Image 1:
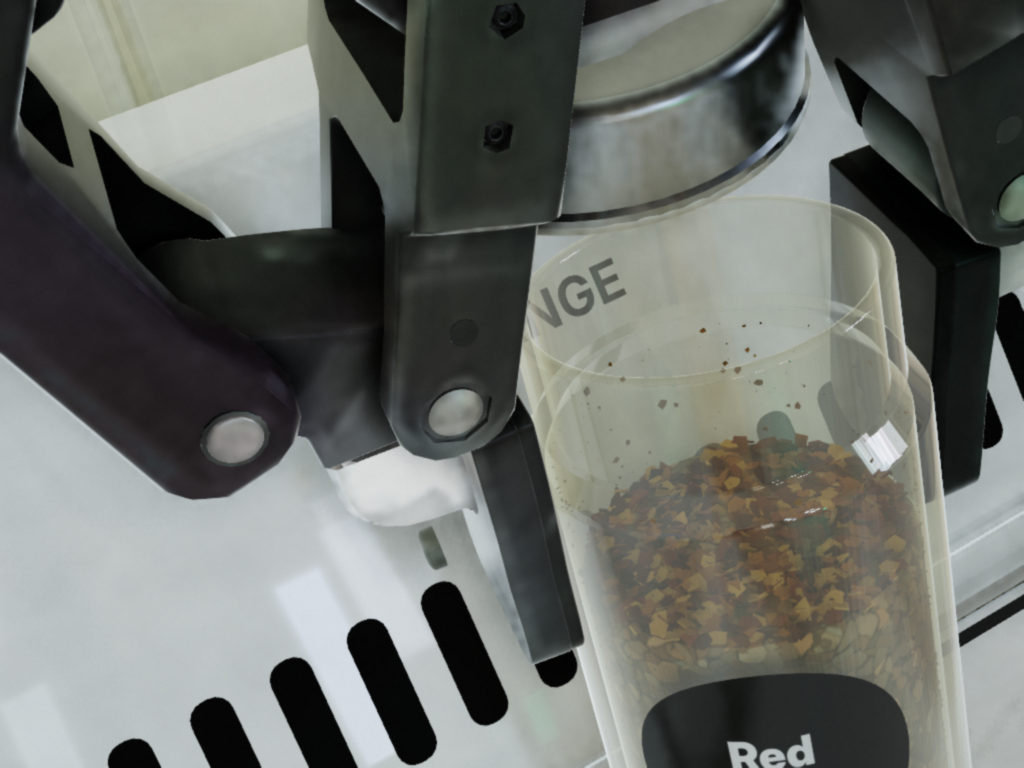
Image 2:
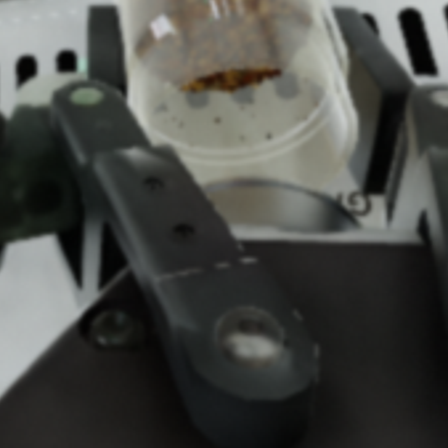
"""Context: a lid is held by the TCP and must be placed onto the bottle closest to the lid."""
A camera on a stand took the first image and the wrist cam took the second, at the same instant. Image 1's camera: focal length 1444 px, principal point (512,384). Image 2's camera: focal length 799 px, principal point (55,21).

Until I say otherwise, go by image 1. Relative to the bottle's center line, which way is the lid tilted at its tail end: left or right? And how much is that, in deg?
right, 4°
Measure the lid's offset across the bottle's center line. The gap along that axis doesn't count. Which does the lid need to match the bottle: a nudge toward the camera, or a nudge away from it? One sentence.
It needs a nudge toward the camera.
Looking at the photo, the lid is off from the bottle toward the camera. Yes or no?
No
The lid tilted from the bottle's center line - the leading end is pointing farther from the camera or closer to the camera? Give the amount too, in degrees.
farther, 14°
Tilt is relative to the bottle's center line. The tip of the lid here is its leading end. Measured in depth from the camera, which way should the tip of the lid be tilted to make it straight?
Toward the camera
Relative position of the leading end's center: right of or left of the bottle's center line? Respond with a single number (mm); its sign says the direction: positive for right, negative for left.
-6.7
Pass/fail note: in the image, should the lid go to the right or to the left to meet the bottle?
To the right
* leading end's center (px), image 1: (594,101)
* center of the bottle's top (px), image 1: (696,280)
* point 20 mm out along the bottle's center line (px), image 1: (661,94)
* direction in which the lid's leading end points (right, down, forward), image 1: [0.15, 0.70, 0.70]
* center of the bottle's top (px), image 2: (242,144)
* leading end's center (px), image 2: (242,283)
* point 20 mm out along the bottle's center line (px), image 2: (261,241)
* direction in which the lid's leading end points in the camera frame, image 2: [0.03, -0.40, 0.92]
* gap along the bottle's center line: 13.8 mm
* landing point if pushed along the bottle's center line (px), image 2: (232,219)
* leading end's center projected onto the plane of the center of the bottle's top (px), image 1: (619,216)
